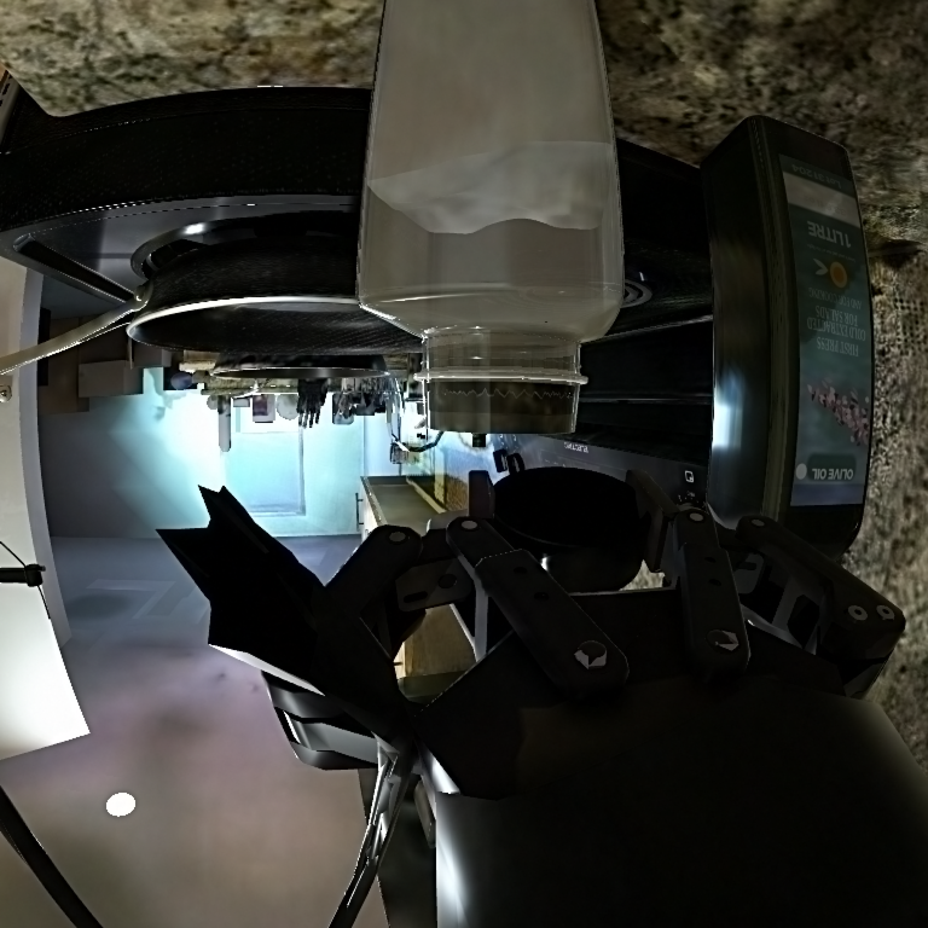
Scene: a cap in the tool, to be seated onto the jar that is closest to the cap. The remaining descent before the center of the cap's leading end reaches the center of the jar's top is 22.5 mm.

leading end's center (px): (569, 500)
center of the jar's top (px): (499, 428)
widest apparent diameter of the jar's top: 151 px
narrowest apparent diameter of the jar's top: 9 px
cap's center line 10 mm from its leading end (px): (566, 527)
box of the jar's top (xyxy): [424, 424, 575, 434]
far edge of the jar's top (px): (505, 424)
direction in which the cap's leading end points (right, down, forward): [0.00, -0.91, -0.41]
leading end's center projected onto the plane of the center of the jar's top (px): (573, 431)
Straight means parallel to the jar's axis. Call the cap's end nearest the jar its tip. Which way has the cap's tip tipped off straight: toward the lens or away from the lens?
Toward the lens, by 16°.
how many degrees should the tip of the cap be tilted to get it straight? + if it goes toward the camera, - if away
-16°
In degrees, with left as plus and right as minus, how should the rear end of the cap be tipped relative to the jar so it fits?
-2°
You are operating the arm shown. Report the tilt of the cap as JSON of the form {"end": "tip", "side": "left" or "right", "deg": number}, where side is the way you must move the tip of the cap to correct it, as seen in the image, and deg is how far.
{"end": "tip", "side": "left", "deg": 2}
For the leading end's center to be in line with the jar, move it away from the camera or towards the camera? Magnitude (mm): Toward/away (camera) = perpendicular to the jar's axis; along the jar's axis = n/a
Can't tell exactly from this view: somewhere between 2.0 mm towards and 14.0 mm away. A closer look or another angle would help.
